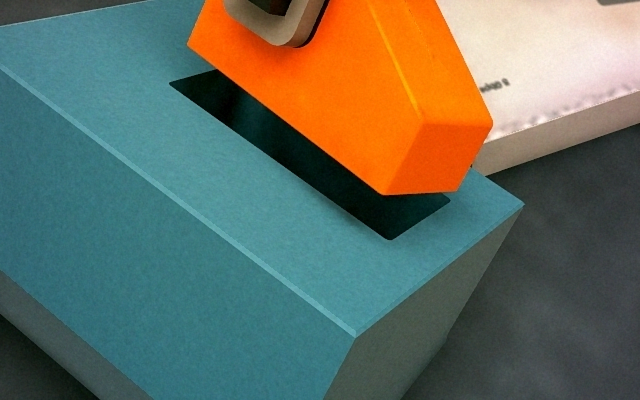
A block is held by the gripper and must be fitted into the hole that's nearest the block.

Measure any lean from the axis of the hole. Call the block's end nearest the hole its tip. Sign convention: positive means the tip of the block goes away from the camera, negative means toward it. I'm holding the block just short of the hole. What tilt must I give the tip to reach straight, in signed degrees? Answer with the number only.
9
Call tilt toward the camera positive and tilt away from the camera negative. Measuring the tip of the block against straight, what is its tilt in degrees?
+9°
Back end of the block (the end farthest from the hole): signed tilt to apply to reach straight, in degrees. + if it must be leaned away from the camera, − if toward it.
-9°
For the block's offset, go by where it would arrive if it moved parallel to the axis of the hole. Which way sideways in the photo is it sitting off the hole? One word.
left
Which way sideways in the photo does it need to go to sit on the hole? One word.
right
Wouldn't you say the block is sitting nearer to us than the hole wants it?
Yes
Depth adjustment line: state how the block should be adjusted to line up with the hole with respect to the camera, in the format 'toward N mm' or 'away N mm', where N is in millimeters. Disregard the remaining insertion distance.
away 6.9 mm
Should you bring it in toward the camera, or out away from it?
Out away from it
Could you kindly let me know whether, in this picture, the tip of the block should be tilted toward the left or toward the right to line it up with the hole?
The tip should be tilted toward the right.
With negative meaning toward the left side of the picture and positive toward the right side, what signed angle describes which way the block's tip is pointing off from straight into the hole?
-2°
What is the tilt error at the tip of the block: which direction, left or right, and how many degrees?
Left, 2°
